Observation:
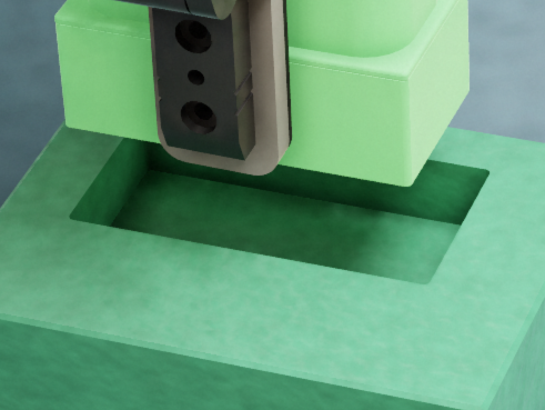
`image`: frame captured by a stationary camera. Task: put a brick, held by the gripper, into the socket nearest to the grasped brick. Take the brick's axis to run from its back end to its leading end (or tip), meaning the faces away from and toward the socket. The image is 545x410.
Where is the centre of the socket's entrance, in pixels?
[280, 194]
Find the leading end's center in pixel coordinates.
[268, 107]
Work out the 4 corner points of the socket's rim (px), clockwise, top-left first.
[142, 110], [491, 170], [428, 285], [67, 218]
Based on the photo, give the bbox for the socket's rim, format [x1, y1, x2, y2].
[67, 110, 491, 285]
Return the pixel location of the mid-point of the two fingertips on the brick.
[265, 65]
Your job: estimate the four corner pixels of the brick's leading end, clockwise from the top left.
[136, 32], [471, 88], [410, 188], [64, 126]
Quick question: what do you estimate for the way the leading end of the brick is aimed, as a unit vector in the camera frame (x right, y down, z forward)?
[0.05, 0.81, 0.59]
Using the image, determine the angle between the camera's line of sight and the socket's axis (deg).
54°
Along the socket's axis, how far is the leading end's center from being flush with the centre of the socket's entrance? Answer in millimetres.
17 mm
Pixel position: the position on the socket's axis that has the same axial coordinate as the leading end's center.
[275, 115]
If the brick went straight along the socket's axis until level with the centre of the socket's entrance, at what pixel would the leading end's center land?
[273, 186]
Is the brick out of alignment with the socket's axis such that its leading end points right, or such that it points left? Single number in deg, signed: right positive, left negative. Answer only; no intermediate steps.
0
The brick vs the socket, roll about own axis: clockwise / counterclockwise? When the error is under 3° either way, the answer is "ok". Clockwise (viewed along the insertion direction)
ok
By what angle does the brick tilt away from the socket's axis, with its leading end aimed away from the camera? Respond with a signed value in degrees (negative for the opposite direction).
-1
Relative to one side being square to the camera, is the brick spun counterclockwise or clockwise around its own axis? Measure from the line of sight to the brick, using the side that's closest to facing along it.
clockwise
